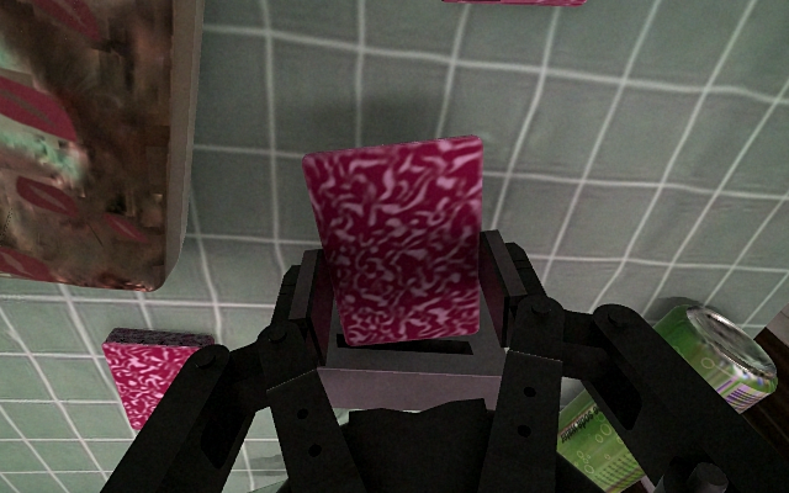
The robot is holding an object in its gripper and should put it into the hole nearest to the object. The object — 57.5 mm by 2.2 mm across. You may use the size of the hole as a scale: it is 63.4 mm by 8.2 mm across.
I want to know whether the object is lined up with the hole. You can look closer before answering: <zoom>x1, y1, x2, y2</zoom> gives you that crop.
<zoom>230, 150, 560, 480</zoom>
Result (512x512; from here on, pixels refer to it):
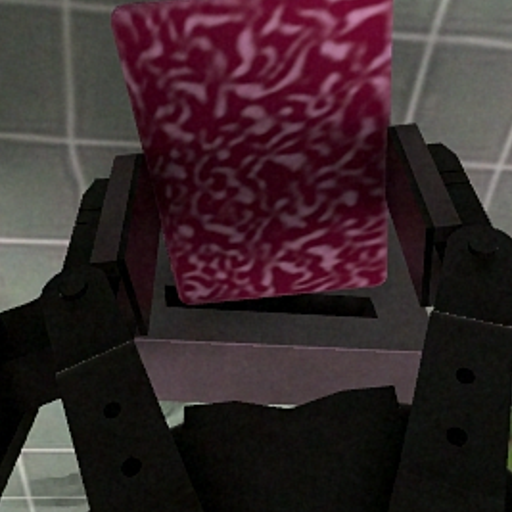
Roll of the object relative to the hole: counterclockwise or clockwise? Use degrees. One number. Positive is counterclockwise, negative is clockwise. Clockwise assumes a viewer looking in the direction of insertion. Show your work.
Across its leading end, its midline runs from [182, 304] to [381, 285]
Matched to the hole, that would run from [182, 307] to [380, 283]
So it's rolled about 2° clockwise
So: -2
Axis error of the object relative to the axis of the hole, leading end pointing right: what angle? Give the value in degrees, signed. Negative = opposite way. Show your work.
Leading end at [281, 295]
50 mm back along its center line: [265, 148]
If it were straight, that would be at [320, 150]
The difference has a component of 53.9 px left
At about 4.29 px/mm, that's 53.9 / 4.29 = 12.6 mm
Its rear end leans asin(12.6 / 50) = 15° that way, so its leading end points right
So: +15
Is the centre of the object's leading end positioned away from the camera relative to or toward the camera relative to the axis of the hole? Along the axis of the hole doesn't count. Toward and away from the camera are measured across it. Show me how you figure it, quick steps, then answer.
Leading end at [281, 295], hole at [272, 301]
Gap along the axis ≈ 10.3 mm
Pushed straight in, it lands at [275, 319]
Its miss has a component of 16.1 px toward the camera
Scale that way ≈ 2.63 px/mm
Offset = 16.1 / 2.63 = 6.1 mm
So: Toward
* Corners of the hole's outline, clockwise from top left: [164, 284], [372, 297], [378, 318], [163, 306]
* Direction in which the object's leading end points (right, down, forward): [0.10, 0.81, 0.57]
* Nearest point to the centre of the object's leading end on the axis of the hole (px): [278, 277]
